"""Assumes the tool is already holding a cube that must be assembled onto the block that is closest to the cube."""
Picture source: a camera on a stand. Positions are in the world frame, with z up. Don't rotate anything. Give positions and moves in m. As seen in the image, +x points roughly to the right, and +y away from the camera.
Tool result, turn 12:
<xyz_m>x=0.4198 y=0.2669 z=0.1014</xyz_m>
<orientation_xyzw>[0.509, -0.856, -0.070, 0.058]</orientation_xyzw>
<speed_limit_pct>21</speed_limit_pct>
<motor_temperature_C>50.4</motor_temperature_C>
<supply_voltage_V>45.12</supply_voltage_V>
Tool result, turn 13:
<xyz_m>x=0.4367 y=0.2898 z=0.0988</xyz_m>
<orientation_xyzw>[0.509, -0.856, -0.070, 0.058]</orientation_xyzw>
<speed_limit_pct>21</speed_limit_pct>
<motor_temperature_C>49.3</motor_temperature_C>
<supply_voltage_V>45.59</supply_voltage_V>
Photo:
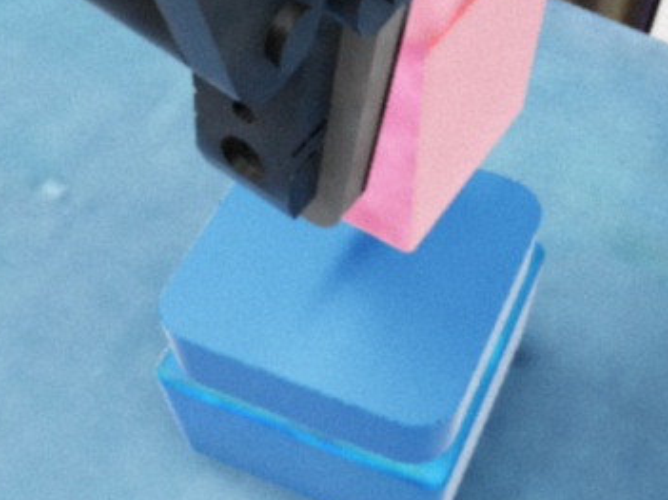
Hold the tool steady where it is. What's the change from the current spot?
x=0.0000 y=0.0000 z=0.0000
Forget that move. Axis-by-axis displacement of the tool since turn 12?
x=0.0169 y=0.0229 z=-0.0026
